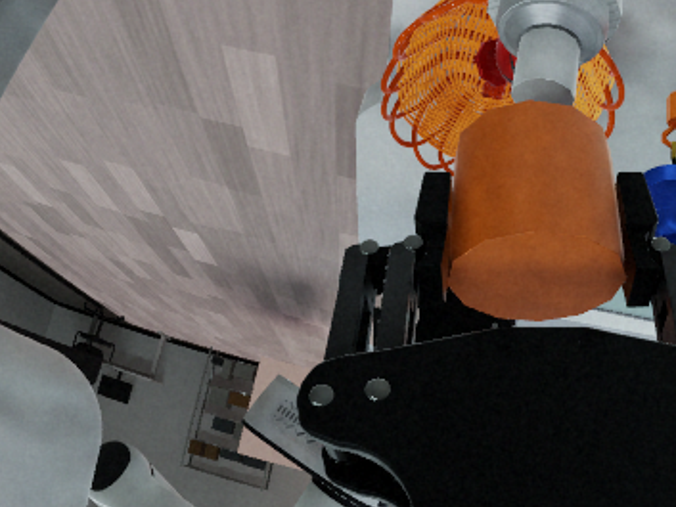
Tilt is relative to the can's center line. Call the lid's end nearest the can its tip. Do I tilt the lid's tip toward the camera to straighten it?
Yes.

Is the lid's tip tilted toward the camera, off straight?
No.

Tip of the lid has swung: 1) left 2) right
1

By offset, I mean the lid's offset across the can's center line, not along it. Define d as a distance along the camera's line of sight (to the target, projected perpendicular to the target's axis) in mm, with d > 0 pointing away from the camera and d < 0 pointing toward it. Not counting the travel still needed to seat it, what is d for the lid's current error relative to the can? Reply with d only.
3.5
